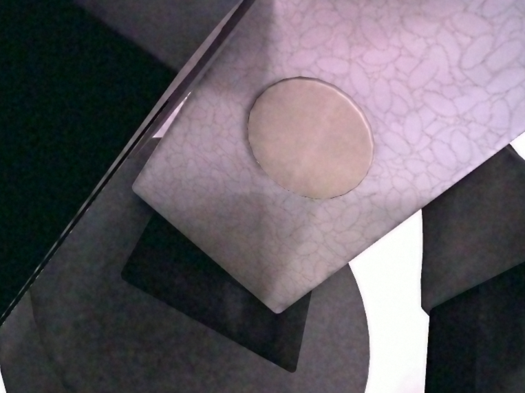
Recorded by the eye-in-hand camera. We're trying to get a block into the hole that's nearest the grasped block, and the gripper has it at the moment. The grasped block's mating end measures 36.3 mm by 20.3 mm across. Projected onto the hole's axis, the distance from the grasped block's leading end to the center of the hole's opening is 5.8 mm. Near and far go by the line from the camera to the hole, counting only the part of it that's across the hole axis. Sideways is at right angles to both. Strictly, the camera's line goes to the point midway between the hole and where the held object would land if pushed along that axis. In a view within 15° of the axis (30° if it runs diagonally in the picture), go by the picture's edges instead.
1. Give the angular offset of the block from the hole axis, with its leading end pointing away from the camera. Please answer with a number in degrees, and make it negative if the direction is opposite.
1.4

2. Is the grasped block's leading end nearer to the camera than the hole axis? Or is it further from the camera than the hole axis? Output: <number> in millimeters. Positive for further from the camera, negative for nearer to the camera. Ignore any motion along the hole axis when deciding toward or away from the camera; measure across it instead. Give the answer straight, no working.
6

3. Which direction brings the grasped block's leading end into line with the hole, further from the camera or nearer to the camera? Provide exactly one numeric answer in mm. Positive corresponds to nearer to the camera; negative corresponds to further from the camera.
6

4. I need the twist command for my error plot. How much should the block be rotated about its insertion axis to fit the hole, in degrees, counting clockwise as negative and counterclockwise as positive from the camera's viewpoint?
13.4°

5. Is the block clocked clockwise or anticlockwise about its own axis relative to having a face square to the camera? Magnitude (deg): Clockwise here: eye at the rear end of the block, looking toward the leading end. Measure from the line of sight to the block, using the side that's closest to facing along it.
Anticlockwise, 2.3°

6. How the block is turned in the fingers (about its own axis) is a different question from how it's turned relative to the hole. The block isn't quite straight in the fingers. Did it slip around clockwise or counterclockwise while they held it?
It slipped around clockwise, 15.1 degrees.

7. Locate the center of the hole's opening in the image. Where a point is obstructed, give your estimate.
(226, 282)

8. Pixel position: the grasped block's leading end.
(228, 223)

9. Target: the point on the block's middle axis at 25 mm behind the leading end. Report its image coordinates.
(297, 148)

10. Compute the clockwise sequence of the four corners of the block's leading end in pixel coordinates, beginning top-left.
(127, 190), (185, 140), (314, 252), (276, 318)

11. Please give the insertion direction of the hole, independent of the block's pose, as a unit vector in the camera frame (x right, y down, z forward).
[-0.52, 0.55, 0.65]

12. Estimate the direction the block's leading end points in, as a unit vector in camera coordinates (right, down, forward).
[-0.51, 0.54, 0.67]

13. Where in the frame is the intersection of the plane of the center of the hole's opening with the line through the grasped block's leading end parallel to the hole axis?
(214, 238)

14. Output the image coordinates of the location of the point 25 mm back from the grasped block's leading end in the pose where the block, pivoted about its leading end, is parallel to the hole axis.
(299, 147)

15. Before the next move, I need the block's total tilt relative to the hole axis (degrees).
1.4°
